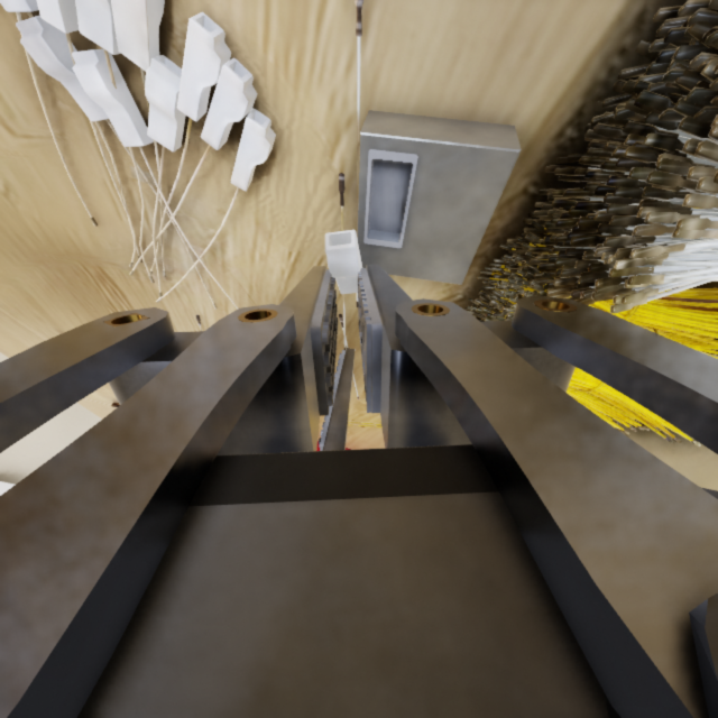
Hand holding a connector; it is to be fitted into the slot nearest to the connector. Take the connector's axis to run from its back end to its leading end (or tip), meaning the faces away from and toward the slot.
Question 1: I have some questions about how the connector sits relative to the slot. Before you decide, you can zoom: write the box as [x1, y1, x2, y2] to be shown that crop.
[290, 120, 500, 330]
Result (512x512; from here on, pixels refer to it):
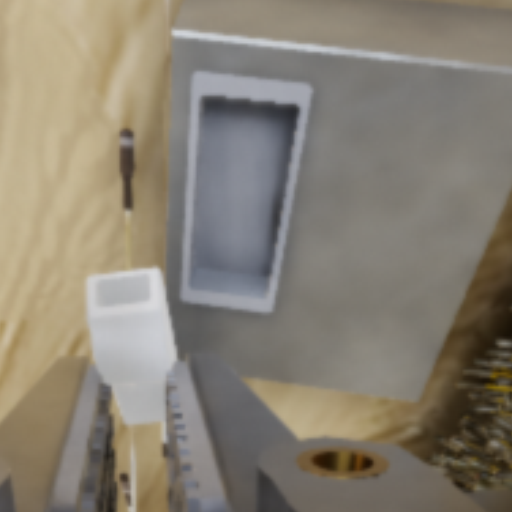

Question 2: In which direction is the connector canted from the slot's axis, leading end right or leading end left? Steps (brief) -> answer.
Leading end at (139, 335)
10 mm back along its center line: (141, 394)
If it were straight, that would be at (126, 382)
The difference has a component of 17.3 px right
At about 7.08 px/mm, that's 17.3 / 7.08 = 2.4 mm
Its back end leans asin(2.4 / 10) = 14° that way, so its leading end points left
Answer: left

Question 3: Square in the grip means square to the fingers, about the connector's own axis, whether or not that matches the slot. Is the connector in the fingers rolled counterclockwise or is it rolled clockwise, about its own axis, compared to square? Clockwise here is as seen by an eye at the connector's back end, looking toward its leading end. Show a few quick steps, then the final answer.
Across its leading end, its midline runs from (106, 339) to (172, 331)
Square in the fingers, that would run from (106, 336) to (173, 334)
So it's rolled about 8° counterclockwise
Answer: counterclockwise

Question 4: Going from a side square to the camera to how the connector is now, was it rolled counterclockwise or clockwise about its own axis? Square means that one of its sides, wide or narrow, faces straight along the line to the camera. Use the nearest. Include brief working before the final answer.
Across its leading end, its midline runs from (106, 339) to (172, 331)
Square to the camera, that would run from (106, 336) to (173, 335)
So it's rolled about 8° counterclockwise
Answer: counterclockwise

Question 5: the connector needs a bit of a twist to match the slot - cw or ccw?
cw

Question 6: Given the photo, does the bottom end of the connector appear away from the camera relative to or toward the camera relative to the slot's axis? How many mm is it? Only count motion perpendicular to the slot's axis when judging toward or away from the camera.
away, 7.7 mm

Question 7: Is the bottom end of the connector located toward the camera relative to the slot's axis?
no

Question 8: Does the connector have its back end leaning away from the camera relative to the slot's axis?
yes

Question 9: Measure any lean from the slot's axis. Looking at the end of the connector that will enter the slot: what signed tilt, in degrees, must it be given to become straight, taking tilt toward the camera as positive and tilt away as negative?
-11°

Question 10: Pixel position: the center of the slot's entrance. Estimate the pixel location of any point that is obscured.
(237, 208)

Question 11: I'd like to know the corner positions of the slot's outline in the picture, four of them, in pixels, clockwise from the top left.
(200, 94), (300, 105), (267, 299), (188, 288)

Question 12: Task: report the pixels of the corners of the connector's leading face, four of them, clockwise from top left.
(85, 274), (160, 264), (182, 384), (123, 391)

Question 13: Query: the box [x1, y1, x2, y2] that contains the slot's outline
[188, 94, 300, 299]

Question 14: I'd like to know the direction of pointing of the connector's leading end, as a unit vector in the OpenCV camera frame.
[-0.04, -0.94, 0.33]

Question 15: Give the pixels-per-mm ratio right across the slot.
6.3

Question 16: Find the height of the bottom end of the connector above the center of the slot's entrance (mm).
25.7 mm

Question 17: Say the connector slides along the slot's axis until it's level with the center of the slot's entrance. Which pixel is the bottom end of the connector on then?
(168, 235)
